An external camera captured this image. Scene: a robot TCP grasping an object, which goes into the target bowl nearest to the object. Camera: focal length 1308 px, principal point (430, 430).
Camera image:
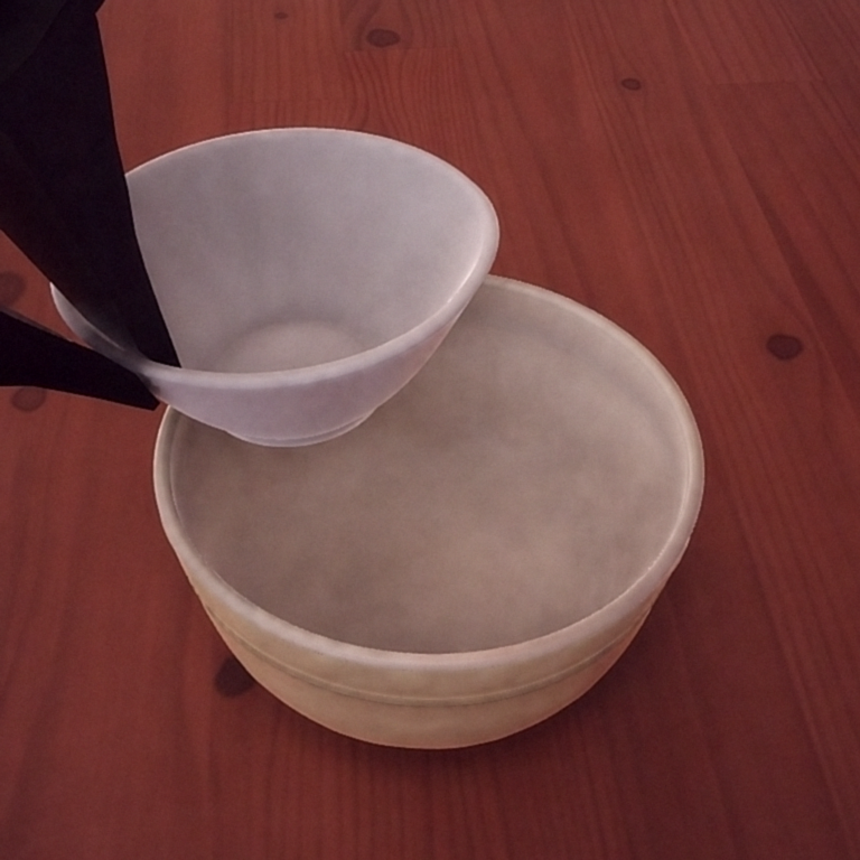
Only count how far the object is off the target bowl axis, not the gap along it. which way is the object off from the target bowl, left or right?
left
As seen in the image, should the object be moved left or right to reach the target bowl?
Right
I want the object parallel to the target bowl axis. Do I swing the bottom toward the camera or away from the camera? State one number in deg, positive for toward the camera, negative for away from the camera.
-3
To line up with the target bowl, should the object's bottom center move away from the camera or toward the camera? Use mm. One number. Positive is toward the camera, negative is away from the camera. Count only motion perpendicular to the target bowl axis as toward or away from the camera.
+16.4
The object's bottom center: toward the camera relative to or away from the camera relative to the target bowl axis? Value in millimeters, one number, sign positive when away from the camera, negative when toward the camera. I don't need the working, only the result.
+16.4
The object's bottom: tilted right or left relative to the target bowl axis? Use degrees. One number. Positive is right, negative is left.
+3
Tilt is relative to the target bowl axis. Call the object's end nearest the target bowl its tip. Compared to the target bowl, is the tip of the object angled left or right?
Right.
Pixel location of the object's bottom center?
(296, 384)
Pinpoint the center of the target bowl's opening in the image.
(428, 439)
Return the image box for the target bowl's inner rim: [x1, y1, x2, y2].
[168, 278, 689, 650]
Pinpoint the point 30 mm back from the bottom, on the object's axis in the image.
(279, 272)
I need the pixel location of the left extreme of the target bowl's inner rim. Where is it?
(167, 450)
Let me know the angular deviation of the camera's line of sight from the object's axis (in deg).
50°
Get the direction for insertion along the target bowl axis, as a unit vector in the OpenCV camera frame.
[-0.01, 0.71, 0.71]
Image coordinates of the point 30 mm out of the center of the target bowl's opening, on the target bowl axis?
(429, 331)
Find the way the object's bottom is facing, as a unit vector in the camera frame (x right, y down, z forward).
[0.05, 0.74, 0.68]
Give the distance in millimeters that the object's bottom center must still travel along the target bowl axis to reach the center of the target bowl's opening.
2.1 mm
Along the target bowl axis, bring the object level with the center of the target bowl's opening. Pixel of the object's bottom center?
(296, 391)
